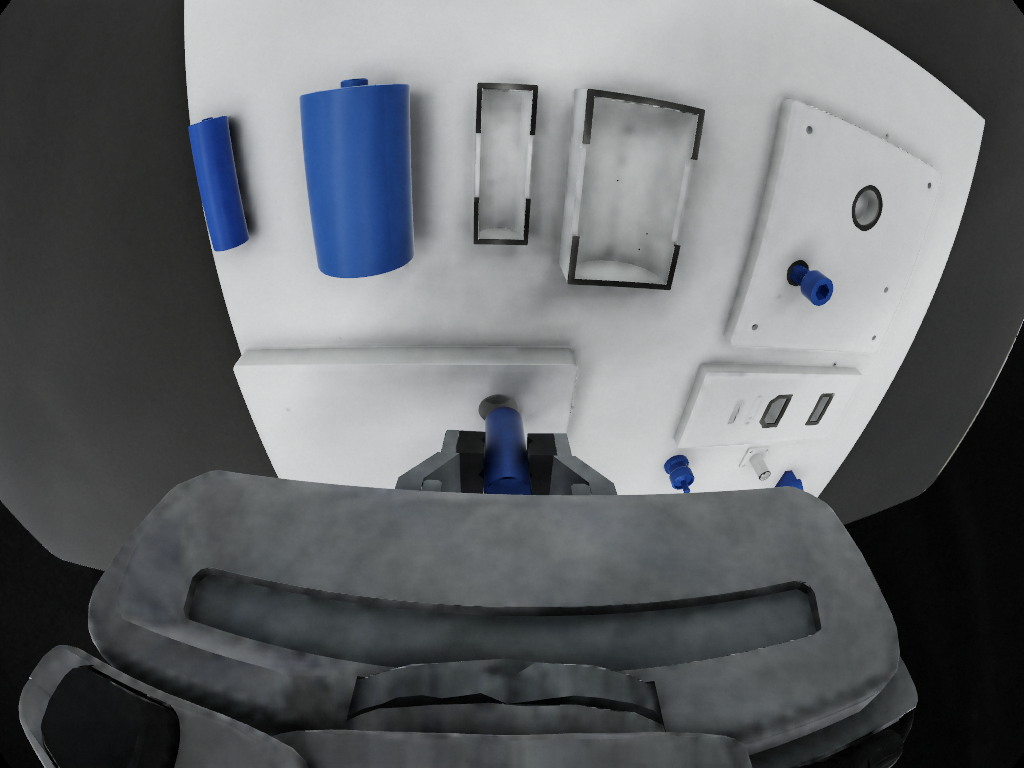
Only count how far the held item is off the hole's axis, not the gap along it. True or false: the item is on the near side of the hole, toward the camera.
False
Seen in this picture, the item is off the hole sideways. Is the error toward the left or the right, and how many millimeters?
Toward the right, 2 mm
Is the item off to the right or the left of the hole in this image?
The right
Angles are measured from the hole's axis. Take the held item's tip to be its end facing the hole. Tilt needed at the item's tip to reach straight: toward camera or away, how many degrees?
Toward, 13°
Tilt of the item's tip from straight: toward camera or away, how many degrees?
Away, 13°
